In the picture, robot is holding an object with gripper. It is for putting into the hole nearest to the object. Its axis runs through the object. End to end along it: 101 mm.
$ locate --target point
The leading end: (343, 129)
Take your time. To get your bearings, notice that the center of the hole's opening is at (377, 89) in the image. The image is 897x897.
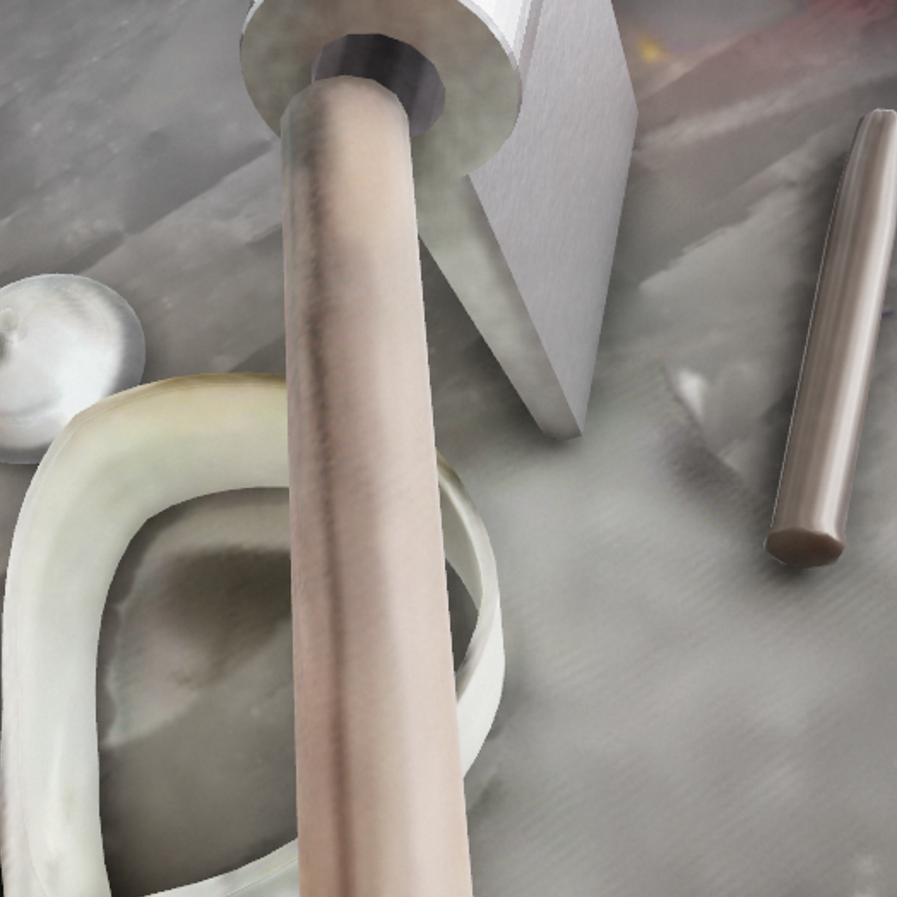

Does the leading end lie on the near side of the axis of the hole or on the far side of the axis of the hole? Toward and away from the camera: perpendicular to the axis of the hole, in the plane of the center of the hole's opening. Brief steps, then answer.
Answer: Leading end at (343, 129), hole at (377, 89)
Gap along the axis ≈ 4.4 mm
Pushed straight in, it lands at (354, 88)
Its miss has a component of 6.1 px to the far side
Scale that way ≈ 8.48 px/mm
Offset = 6.1 / 8.48 = 0.7 mm
Final answer: Far side

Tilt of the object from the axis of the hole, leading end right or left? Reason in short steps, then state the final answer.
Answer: Leading end at (343, 129)
50 mm back along its center line: (372, 659)
If it were straight, that would be at (200, 671)
The difference has a component of 158.5 px right
At about 13.93 px/mm, that's 158.5 / 13.93 = 11.4 mm
Its back end leans asin(11.4 / 50) = 13° that way, so its leading end points left
Final answer: Left

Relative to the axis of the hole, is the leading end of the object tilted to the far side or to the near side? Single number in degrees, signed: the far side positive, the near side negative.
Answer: +9

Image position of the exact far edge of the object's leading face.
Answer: (333, 178)

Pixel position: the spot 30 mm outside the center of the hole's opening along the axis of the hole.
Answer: (301, 387)
